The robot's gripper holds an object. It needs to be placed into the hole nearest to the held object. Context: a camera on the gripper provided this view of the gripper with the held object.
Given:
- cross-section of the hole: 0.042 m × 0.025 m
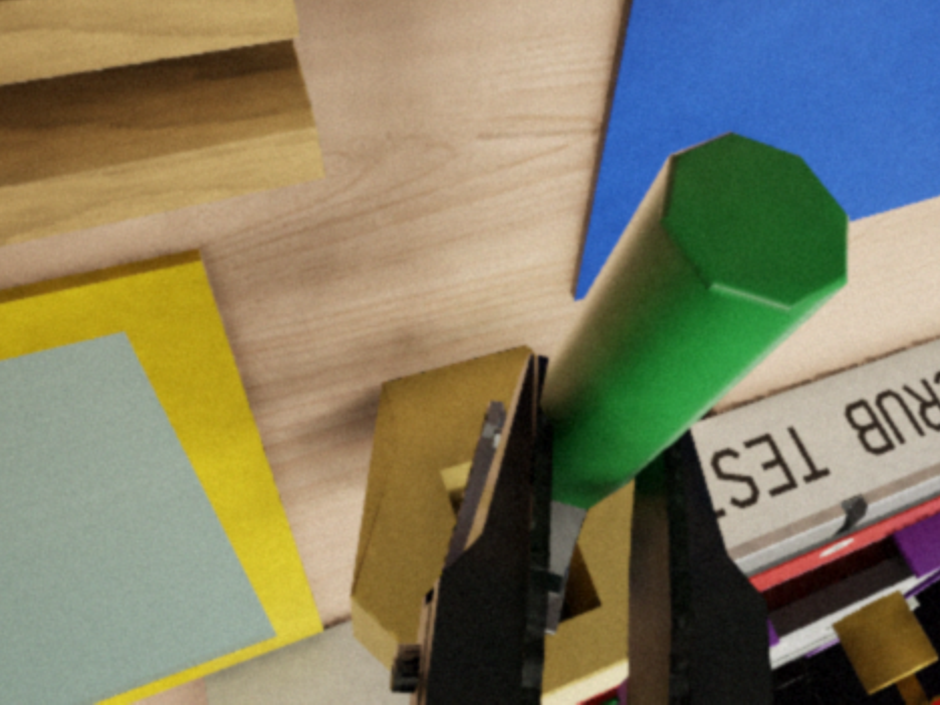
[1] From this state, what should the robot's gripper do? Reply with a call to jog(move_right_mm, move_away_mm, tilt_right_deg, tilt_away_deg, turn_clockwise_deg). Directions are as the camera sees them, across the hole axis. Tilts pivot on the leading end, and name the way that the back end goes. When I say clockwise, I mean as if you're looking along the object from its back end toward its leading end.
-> jog(1.7, 6.4, -7, 4, -33)
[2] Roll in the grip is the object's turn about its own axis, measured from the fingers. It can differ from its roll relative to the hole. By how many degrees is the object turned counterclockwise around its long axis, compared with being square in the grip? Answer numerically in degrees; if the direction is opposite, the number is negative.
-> -10
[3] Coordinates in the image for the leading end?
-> (518, 514)
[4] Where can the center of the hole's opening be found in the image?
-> (519, 536)
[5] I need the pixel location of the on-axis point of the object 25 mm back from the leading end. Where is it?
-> (547, 479)
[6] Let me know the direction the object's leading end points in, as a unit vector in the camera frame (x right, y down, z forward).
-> [-0.29, 0.52, 0.80]
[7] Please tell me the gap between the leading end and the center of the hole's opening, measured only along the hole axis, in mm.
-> 29
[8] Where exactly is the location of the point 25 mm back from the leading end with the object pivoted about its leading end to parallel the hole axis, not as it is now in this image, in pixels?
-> (535, 463)
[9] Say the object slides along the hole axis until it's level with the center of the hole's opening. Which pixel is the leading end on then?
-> (502, 560)
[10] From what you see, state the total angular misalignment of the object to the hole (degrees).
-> 8
